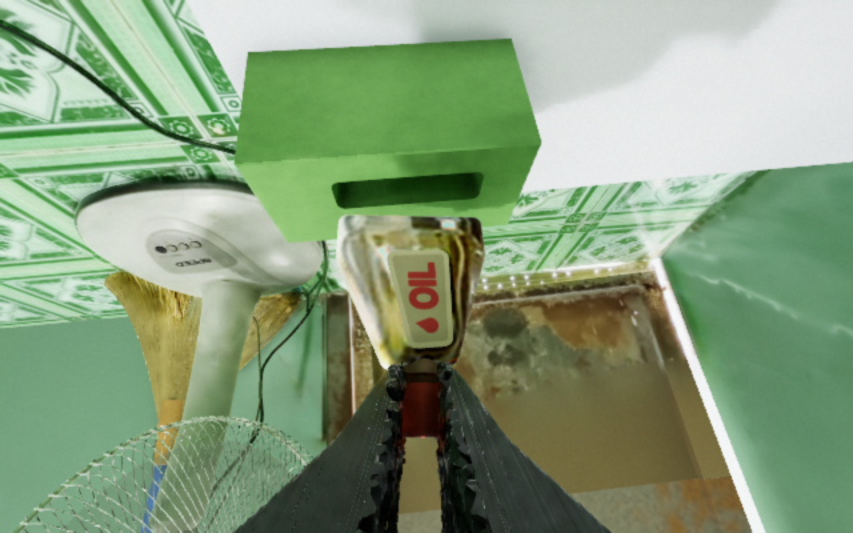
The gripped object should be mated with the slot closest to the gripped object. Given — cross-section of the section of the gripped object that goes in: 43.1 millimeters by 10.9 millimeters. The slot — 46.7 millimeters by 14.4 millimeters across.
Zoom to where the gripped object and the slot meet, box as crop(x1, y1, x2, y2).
crop(180, 60, 640, 520)
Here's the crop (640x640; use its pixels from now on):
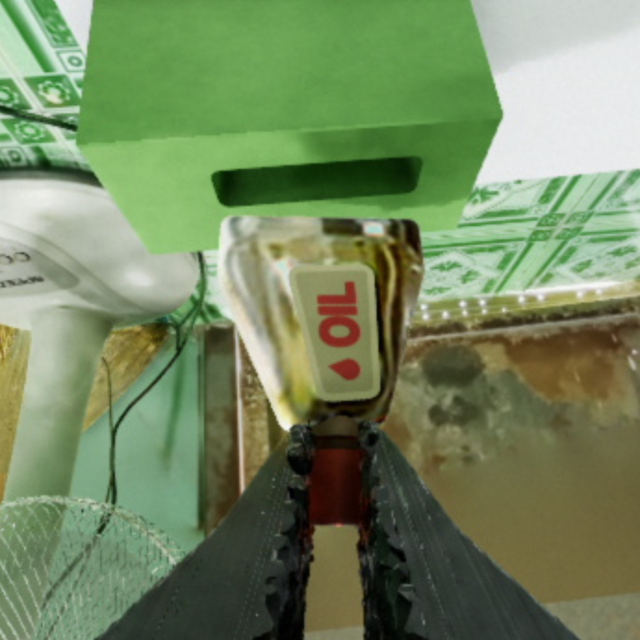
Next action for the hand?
Turn the gripped object 9° counterclockwise, as seen from its rear end. Then guide it straight in.
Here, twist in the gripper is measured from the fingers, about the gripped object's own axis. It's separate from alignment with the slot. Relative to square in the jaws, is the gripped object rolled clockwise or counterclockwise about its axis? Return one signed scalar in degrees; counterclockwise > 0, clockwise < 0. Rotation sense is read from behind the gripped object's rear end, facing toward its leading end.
-9
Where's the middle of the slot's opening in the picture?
(318, 182)
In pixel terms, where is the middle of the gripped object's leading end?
(320, 226)
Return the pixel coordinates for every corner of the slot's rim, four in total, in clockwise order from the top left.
(207, 171), (424, 154), (415, 192), (220, 208)
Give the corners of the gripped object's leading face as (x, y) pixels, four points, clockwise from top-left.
(221, 211), (419, 215), (405, 239), (222, 237)
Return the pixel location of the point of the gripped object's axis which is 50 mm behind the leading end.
(341, 464)
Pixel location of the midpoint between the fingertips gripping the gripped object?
(335, 453)
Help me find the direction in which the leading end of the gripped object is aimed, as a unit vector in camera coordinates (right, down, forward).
[-0.09, -0.91, 0.41]
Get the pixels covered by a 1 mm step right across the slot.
4.4
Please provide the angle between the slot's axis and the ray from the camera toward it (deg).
55°
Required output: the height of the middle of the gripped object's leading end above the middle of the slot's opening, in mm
11 mm
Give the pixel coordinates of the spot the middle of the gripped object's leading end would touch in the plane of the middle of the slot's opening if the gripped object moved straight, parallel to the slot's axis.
(316, 184)
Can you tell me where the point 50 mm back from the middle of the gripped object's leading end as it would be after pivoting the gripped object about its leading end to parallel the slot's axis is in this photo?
(345, 464)
